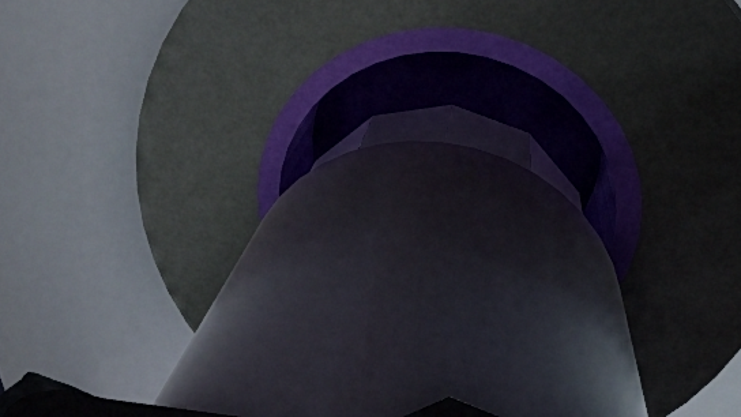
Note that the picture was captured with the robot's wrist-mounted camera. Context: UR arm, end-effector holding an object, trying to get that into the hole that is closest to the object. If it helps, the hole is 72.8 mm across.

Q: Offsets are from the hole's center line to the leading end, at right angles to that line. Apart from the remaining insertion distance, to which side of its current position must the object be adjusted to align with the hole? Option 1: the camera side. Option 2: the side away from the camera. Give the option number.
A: 1

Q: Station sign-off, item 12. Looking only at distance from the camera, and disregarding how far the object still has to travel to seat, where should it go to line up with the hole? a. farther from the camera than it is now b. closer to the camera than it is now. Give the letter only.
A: b
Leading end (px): x=436, y=243
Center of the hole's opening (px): x=440, y=212
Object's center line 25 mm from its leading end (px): x=426, y=302
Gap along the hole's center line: 3.0 mm
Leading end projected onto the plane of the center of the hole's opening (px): x=437, y=237
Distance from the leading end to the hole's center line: 6.1 mm
